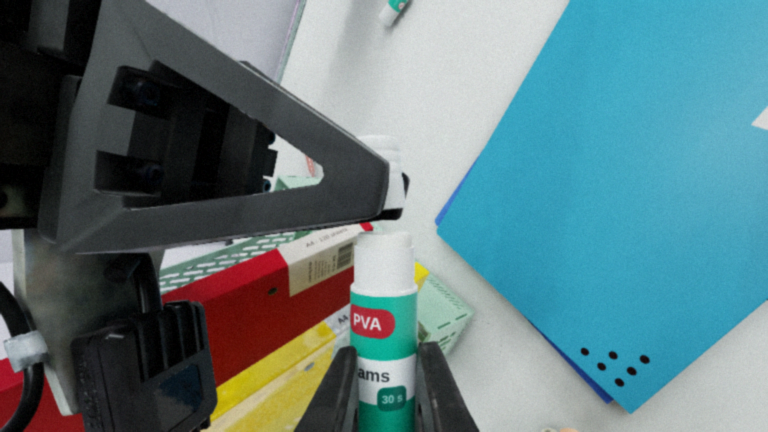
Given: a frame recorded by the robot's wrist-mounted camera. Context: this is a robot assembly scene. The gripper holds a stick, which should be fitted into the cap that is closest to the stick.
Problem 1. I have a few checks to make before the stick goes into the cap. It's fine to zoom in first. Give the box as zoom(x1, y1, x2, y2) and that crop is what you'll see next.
zoom(220, 162, 490, 432)
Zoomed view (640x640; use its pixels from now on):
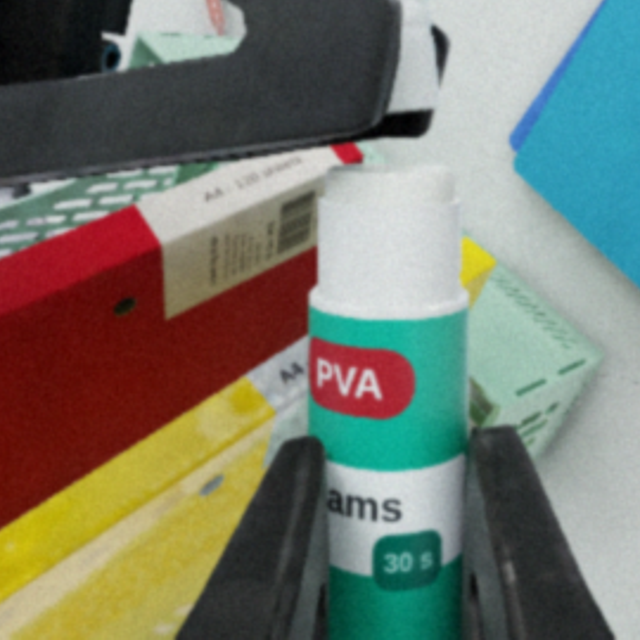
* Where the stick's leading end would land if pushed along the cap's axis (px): (384, 113)
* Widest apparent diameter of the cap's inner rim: 143 px
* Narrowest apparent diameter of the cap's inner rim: 4 px
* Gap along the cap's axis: 6.5 mm
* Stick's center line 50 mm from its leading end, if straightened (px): (433, 576)
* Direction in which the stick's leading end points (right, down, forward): [0.01, -1.00, -0.01]
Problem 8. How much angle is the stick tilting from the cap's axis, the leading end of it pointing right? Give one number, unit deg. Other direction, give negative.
6
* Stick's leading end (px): (390, 166)
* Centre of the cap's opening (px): (361, 116)
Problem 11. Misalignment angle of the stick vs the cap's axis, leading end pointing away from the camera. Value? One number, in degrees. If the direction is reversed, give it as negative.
-1
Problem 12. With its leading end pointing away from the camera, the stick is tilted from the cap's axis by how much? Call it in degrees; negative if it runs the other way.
-1
